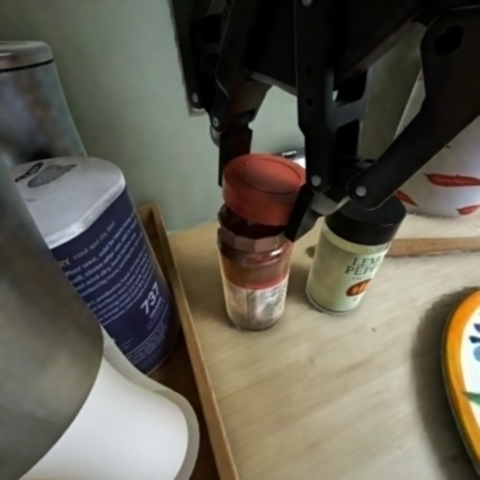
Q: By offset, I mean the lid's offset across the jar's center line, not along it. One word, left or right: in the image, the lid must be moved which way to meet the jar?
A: left
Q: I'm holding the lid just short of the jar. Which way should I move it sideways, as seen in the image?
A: Left.
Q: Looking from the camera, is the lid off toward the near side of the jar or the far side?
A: Far side
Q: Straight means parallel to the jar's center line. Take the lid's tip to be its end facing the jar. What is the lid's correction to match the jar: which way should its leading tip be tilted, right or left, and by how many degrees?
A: Right, 9 degrees
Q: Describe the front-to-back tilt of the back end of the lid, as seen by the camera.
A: Leaning toward the camera
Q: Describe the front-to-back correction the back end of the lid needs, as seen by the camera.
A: Leaning away from the camera
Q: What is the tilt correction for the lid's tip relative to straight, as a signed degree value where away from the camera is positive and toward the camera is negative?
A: -2°
